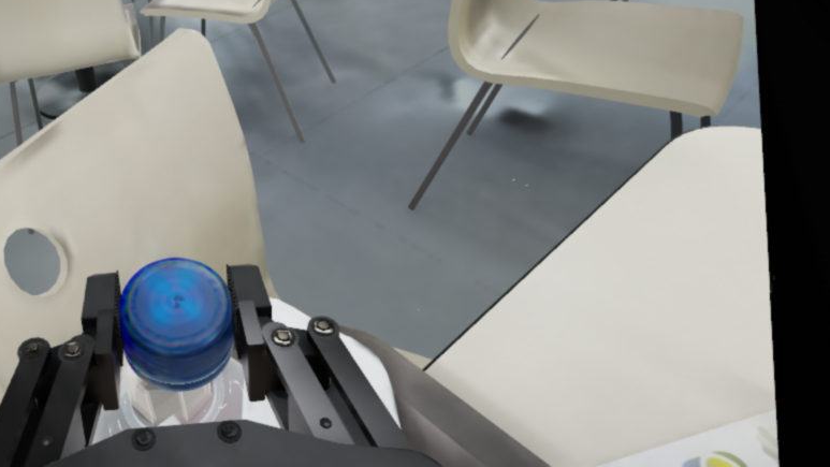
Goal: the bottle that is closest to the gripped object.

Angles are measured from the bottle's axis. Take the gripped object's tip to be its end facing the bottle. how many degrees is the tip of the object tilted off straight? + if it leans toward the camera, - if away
-7.3°
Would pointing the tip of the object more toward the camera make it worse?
No
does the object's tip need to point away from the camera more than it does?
no
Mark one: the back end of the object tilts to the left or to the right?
right
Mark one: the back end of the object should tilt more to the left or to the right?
left
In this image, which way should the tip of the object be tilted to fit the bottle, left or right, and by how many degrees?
Right, 5.3 degrees
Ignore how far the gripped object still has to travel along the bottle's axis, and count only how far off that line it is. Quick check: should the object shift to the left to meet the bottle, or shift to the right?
It should shift to the left.
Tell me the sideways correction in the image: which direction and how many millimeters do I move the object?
Left, 5.1 mm
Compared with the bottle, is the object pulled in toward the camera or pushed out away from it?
Pulled in
